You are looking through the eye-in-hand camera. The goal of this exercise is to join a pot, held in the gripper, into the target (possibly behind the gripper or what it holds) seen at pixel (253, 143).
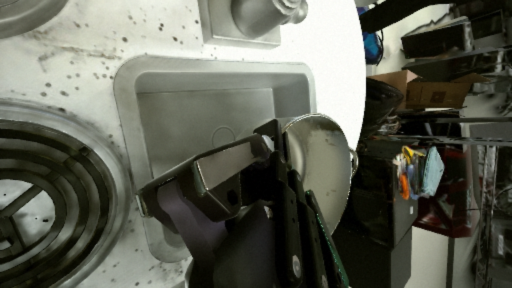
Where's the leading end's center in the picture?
(265, 173)
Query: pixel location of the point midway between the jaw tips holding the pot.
(269, 131)
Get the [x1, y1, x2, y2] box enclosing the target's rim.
[131, 71, 316, 252]
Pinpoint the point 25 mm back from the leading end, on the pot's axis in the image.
(281, 179)
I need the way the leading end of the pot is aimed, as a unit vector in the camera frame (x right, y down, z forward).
[-0.61, -0.12, 0.78]
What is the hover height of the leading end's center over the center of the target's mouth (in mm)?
25.1
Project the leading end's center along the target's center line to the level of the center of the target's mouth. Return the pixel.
(251, 169)
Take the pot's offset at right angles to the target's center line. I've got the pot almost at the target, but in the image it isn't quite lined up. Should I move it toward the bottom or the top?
top
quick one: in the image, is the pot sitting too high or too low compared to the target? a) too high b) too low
b
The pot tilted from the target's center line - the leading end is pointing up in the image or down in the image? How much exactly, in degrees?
3.0 deg up
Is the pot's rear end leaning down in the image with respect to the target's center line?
Yes
